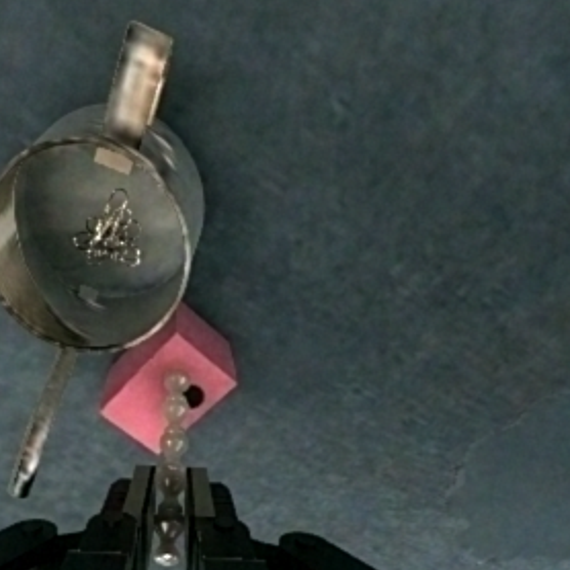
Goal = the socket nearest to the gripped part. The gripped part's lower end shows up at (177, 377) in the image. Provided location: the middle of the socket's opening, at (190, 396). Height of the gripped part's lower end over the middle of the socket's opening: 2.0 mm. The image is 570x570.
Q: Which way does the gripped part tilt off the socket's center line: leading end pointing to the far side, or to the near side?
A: Near side
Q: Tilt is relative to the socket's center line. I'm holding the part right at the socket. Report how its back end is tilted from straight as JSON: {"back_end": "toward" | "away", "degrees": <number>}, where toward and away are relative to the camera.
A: {"back_end": "away", "degrees": 18}
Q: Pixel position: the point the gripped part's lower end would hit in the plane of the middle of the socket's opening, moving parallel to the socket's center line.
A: (177, 374)
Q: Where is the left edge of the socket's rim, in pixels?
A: (176, 397)
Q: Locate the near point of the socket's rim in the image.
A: (190, 385)
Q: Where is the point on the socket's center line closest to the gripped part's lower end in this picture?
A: (190, 399)
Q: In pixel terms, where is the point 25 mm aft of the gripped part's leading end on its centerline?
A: (174, 424)
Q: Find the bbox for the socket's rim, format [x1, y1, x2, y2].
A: [176, 385, 204, 408]
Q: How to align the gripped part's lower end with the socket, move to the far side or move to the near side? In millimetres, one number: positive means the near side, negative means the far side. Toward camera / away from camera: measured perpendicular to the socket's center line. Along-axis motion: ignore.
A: -11.2
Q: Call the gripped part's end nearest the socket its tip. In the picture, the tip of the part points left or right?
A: right
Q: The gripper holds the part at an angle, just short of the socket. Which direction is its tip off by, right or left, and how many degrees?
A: Right, 3 degrees
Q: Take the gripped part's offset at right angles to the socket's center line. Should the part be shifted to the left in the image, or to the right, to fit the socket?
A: It should be shifted to the right.
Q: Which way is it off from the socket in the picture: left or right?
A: Left
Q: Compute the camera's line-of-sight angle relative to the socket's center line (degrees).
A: 32
